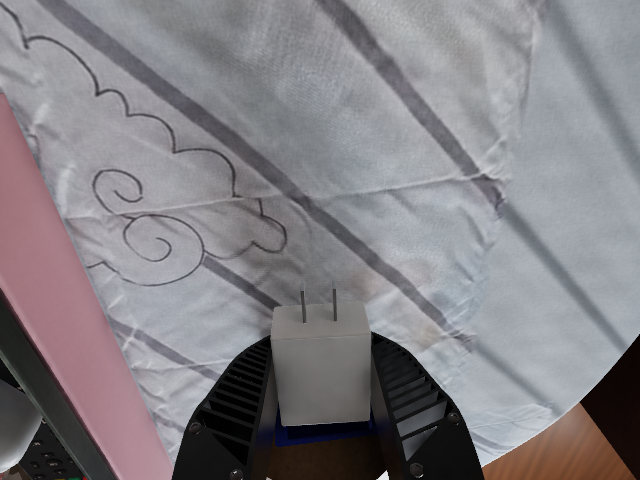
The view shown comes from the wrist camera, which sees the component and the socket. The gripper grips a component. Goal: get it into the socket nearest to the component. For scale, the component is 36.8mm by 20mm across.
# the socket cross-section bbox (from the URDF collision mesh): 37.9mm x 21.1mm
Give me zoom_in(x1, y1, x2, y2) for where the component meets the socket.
zoom_in(170, 200, 450, 480)
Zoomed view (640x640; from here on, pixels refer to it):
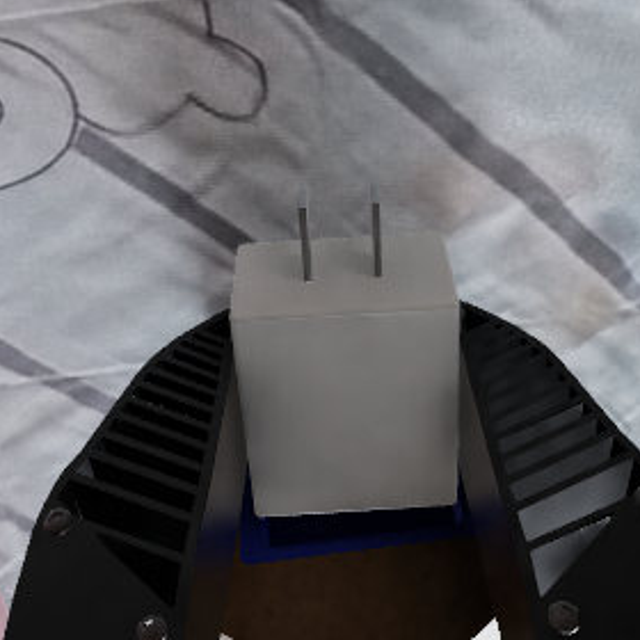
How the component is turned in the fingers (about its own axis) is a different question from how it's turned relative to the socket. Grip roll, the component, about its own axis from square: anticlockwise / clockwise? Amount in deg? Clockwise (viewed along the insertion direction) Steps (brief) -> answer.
Across its leading end, its midline runs from (258, 474) to (450, 462)
Square in the fingers, that would run from (258, 473) to (450, 463)
So it's rolled about 1° anticlockwise
=> anticlockwise, 1°
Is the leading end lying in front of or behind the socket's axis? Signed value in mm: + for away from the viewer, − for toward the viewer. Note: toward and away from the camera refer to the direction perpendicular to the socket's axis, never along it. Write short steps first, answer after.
Leading end at (354, 468), socket at (357, 478)
Gap along the axis ≈ 4.8 mm
Pushed straight in, it lands at (354, 478)
Its miss has a component of 0.8 px away from the viewer
Scale that way ≈ 5.26 px/mm
Offset = 0.8 / 5.26 = 0.2 mm
=> 0.2
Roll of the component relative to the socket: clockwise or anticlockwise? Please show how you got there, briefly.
Across its leading end, its midline runs from (258, 474) to (450, 462)
Matched to the socket, that would run from (258, 479) to (449, 458)
So it's rolled about 3° clockwise
=> clockwise
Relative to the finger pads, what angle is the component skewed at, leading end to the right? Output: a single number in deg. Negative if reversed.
1
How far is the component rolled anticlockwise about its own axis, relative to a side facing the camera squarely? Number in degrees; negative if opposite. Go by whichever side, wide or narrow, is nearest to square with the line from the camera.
0
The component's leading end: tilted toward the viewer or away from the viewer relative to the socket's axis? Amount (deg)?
toward, 20°
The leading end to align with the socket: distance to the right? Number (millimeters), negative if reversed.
0.5
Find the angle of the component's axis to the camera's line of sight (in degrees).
41°
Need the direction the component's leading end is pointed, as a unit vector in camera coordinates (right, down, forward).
[0.05, 0.90, 0.44]
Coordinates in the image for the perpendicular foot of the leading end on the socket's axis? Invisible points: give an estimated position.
(356, 469)
